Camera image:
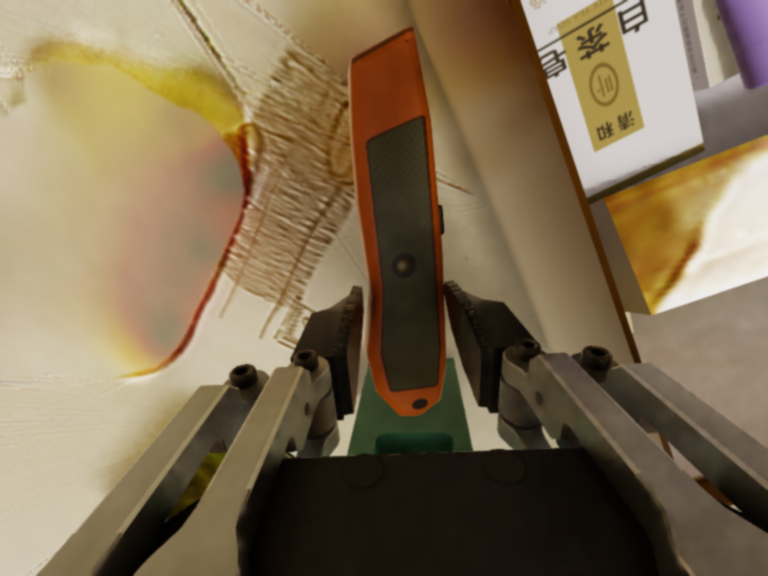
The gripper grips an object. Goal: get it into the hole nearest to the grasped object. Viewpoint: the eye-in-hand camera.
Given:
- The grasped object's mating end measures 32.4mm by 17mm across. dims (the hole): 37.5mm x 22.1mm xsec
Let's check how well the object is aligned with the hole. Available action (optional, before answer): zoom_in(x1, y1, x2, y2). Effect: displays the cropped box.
zoom_in(170, 90, 640, 560)
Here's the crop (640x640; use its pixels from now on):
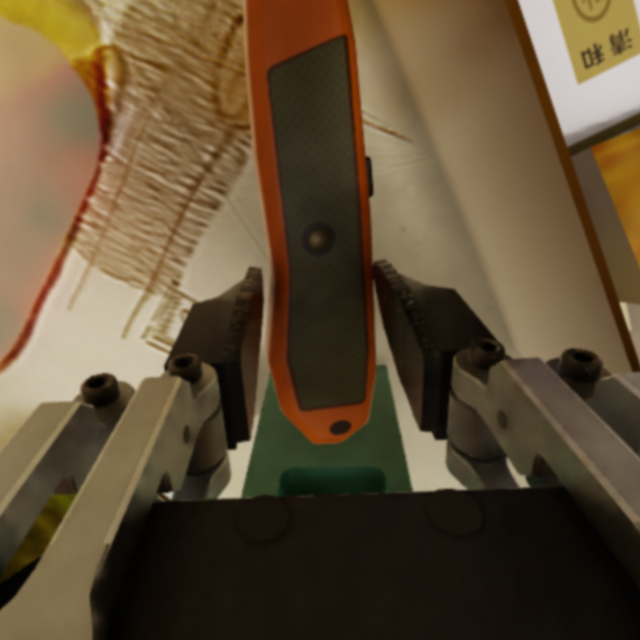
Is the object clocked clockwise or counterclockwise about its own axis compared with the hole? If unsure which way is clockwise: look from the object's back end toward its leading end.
counterclockwise
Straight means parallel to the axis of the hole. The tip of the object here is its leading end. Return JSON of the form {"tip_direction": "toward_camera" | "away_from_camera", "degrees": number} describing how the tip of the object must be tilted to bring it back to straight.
{"tip_direction": "away_from_camera", "degrees": 2}
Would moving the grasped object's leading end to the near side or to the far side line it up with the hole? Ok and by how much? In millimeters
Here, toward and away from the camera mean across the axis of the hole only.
5.8 mm to the near side
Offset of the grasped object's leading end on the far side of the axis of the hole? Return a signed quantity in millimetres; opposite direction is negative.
+5.8
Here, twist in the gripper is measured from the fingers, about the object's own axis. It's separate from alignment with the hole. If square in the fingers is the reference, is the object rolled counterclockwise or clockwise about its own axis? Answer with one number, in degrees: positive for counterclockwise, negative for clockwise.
+10
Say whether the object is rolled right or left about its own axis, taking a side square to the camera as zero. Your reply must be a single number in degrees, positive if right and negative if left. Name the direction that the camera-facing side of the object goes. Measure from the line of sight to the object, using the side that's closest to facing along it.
+11
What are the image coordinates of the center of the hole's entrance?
(332, 491)
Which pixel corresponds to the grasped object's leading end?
(328, 433)
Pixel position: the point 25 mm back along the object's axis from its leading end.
(323, 367)
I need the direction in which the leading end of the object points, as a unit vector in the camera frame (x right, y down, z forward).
[0.10, 0.95, 0.29]
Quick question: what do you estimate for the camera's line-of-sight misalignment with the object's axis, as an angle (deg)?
53
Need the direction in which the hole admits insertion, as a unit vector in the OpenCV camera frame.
[0.09, 0.94, 0.33]
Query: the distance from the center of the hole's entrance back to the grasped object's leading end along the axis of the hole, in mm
19.6
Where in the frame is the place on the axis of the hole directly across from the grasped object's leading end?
(328, 445)
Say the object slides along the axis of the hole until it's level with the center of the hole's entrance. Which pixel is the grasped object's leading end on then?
(332, 478)
